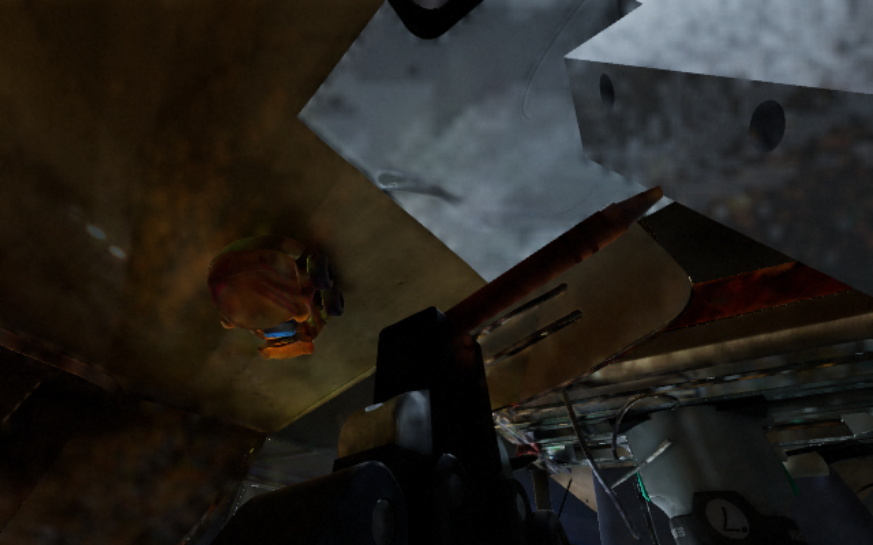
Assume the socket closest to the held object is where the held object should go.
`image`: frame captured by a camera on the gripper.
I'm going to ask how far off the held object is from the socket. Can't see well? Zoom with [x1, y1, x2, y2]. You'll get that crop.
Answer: [493, 20, 873, 400]
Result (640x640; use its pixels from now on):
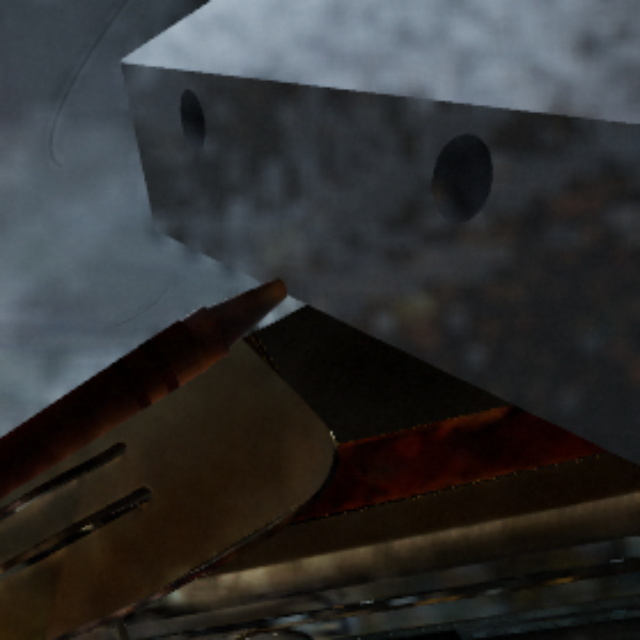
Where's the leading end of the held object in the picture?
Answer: (283, 287)
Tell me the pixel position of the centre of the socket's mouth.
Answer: (460, 180)
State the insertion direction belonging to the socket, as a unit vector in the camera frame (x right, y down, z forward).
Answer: [0.85, -0.53, -0.09]
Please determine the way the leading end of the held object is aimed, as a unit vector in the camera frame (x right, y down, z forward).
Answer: [0.79, -0.56, -0.26]
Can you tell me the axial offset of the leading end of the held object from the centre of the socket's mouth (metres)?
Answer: 0.0286 m
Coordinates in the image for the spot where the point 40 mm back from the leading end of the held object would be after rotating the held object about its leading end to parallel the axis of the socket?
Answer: (49, 428)
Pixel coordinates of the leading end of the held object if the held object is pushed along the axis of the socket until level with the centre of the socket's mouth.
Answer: (462, 178)
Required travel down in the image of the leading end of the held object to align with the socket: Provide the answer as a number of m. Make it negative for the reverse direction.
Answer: 0.0001
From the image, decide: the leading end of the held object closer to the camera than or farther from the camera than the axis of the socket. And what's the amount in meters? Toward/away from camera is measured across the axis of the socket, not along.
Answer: Closer, 0.0004 m
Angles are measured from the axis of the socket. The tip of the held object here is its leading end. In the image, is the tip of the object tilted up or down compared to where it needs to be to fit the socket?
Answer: up
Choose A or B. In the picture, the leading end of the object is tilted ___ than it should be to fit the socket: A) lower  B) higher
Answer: B
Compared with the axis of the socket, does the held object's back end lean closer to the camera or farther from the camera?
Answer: Farther
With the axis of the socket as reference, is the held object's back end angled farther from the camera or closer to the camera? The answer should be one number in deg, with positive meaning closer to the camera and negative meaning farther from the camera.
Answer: -11
